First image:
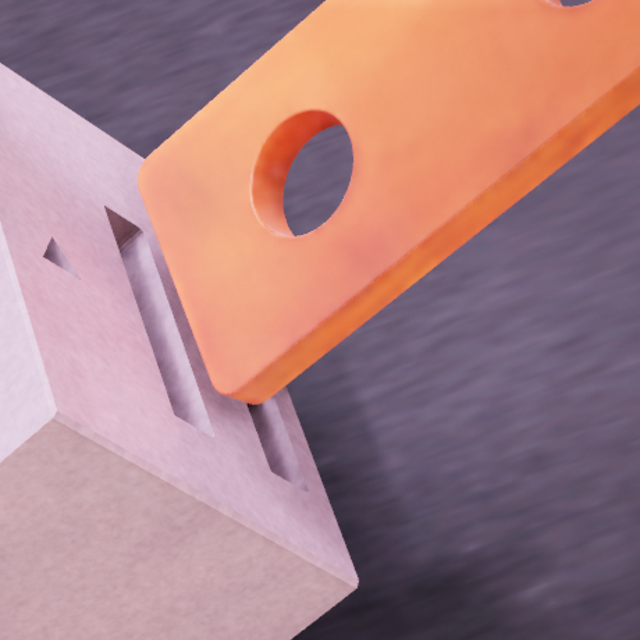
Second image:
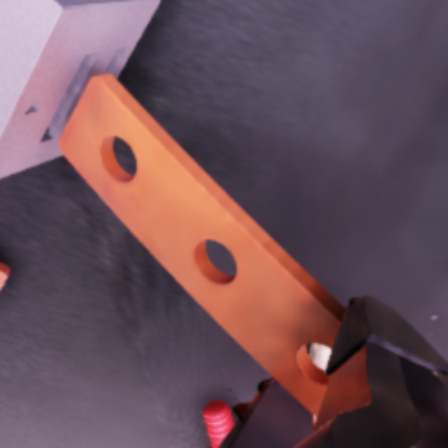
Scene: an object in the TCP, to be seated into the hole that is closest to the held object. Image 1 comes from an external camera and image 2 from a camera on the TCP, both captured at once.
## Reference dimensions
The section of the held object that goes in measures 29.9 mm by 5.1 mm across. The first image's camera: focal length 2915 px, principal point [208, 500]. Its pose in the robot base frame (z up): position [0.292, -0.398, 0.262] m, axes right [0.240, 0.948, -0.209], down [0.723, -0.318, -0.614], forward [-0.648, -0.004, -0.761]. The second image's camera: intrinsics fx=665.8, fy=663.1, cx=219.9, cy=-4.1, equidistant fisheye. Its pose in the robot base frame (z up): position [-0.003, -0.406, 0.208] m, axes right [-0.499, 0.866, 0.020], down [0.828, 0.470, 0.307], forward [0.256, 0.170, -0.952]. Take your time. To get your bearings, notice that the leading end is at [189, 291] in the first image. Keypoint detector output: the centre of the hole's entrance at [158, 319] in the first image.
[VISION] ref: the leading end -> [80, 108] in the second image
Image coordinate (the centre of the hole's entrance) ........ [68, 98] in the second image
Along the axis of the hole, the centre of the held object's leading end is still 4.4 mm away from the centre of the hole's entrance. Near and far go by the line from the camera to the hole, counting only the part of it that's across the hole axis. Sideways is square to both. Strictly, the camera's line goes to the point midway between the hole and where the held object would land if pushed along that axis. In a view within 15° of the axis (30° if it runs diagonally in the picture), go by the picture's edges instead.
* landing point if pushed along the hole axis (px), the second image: [68, 98]
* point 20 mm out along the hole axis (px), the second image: [121, 145]
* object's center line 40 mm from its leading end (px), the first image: [482, 48]

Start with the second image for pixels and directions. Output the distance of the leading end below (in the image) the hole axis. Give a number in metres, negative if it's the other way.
0.000
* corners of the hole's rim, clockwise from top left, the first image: [103, 204], [143, 230], [216, 439], [174, 415]
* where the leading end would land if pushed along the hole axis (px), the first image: [158, 318]
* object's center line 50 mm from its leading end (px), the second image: [207, 246]

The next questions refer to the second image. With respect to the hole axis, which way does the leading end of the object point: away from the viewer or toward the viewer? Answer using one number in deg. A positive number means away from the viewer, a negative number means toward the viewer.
0
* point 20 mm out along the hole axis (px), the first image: [302, 196]

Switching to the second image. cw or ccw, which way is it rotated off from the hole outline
ccw

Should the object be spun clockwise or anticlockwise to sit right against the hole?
clockwise

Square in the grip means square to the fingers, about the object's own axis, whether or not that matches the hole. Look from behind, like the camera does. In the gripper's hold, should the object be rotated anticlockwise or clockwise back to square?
It should be rotated clockwise by 10 degrees.

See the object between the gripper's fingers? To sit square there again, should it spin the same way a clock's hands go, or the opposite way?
It should spin the same way as a clock's hands, by 10°.

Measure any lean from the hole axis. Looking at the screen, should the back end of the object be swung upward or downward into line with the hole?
upward

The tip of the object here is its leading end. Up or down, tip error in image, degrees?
Up 6°
